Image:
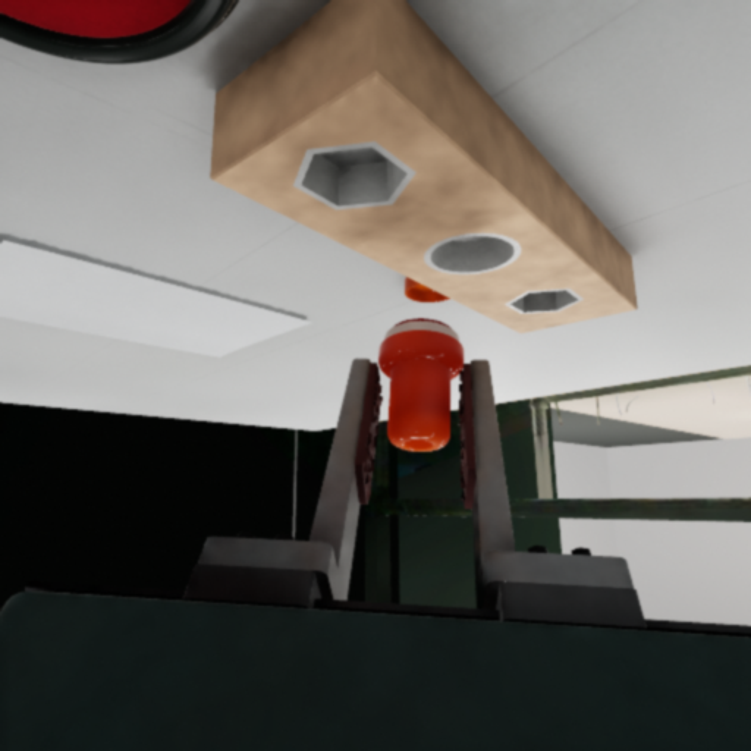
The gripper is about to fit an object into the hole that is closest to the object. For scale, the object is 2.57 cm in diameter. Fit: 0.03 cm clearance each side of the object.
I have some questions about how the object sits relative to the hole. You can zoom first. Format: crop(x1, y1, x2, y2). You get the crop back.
crop(280, 210, 580, 510)
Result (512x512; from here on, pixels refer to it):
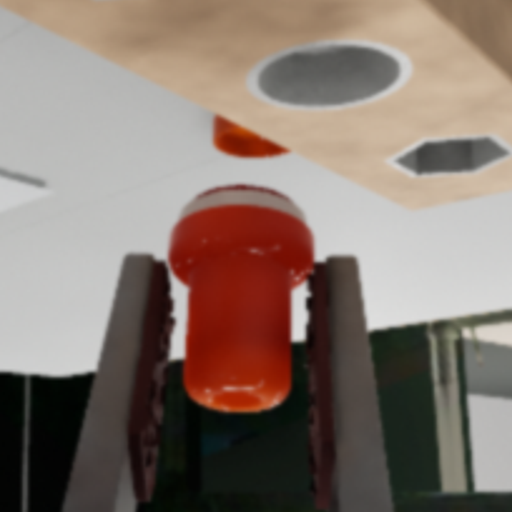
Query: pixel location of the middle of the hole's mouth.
(328,78)
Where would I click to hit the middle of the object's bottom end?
(242,213)
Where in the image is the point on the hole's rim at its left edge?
(257,82)
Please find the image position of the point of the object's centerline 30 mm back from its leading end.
(237,370)
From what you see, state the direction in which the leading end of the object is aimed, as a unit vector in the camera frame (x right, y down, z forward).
[0.06, -0.90, 0.42]
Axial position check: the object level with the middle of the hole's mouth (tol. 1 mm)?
no
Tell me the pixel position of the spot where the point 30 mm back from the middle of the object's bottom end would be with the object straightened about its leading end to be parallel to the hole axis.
(246,379)
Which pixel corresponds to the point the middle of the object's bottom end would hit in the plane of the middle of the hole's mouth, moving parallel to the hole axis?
(238,77)
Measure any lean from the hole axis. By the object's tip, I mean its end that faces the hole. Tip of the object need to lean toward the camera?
Yes
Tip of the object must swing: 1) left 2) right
1
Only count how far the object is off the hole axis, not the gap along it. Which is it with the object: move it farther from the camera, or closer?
Move it farther from the camera, 3 mm.
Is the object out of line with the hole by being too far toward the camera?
Yes
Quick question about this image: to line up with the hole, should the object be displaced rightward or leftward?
It should be displaced rightward.
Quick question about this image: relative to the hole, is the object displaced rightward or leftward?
It's displaced leftward.
